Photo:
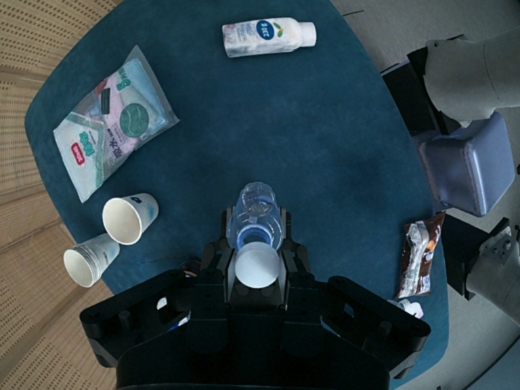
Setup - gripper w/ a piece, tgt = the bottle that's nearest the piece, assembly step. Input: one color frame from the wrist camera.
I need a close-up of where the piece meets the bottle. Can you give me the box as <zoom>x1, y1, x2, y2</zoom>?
<zoom>210, 200, 310, 300</zoom>
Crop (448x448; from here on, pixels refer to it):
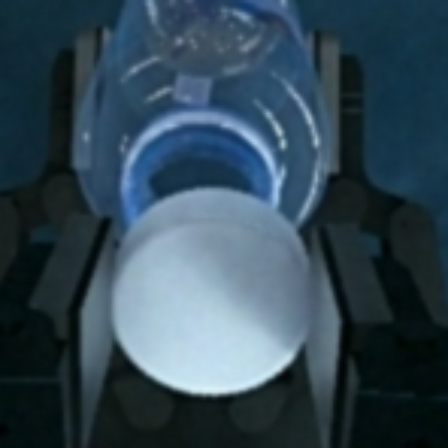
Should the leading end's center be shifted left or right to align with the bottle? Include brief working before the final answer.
Leading end at (212, 278), bottle at (198, 216)
Gap along the axis ≈ 29.2 mm
Pushed straight on, it lands at (214, 202)
Its miss has a component of 15.7 px right
Scale that way ≈ 5.32 px/mm
Offset = 15.7 / 5.32 = 3.0 mm
Answer: Left
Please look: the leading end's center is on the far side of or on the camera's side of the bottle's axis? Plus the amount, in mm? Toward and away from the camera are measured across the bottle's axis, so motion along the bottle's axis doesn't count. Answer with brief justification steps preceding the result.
Leading end at (212, 278), bottle at (198, 216)
Gap along the axis ≈ 29.2 mm
Pushed straight on, it lands at (214, 202)
Its miss has a component of 14.6 px towards the camera
Scale that way ≈ 4.76 px/mm
Offset = 14.6 / 4.76 = 3.1 mm
Answer: Camera's side, 3.1 mm
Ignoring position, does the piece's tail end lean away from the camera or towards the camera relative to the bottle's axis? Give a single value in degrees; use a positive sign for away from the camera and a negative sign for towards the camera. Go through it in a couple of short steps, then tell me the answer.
If it were straight, the piece would be seen about 29° from end-on
It's seen about 25° from end-on
Its tail end leans 29 - 25 = 4° towards the camera, so its leading end points away from the camera
Answer: -4
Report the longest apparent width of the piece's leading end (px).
196 px
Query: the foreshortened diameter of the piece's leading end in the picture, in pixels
174 px
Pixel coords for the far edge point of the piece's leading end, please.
(207, 362)
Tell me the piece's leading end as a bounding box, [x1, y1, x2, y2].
[114, 187, 310, 362]
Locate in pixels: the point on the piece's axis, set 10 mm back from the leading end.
(210, 305)
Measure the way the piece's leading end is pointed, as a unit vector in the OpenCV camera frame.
[0.01, -0.14, 0.99]
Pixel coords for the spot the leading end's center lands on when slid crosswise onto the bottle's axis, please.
(193, 293)
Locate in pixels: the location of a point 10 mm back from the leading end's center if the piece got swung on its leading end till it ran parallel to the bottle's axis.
(211, 309)
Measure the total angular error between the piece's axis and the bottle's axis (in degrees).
5°
